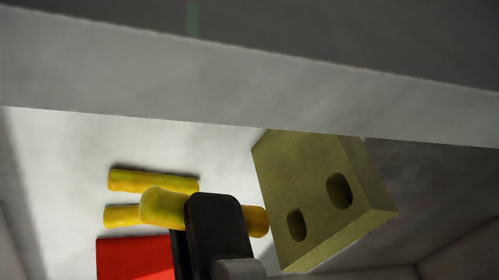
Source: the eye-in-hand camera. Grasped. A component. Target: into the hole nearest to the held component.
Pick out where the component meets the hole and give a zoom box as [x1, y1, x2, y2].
[130, 20, 390, 280]
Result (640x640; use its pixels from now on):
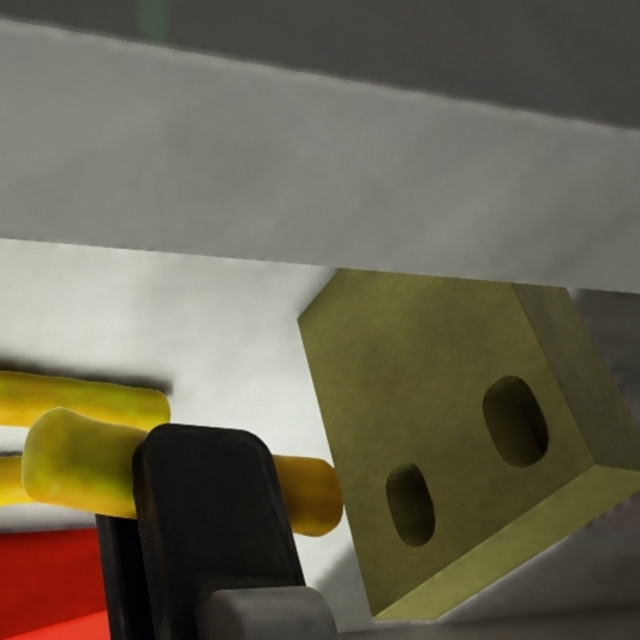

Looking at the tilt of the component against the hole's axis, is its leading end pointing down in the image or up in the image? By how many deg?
Down, 3°

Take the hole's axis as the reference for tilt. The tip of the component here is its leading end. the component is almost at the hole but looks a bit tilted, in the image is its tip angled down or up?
its tip is angled down.

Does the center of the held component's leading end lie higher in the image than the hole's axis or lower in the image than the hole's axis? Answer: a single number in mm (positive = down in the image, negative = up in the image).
0.2

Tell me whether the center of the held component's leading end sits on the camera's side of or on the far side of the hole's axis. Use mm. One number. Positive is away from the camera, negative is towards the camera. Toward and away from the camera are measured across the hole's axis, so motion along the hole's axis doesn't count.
-2.7

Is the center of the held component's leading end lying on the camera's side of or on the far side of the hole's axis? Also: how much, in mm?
Camera's side, 2.7 mm
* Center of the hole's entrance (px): [409, 504]
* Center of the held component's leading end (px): [331, 498]
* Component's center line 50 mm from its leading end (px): [54, 452]
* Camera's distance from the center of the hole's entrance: 16.6 cm
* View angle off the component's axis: 54°
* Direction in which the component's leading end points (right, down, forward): [0.82, 0.25, 0.51]
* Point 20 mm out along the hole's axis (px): [322, 496]
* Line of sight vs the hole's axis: 50°
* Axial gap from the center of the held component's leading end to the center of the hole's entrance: 19.9 mm
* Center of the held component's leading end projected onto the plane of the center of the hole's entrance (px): [419, 505]
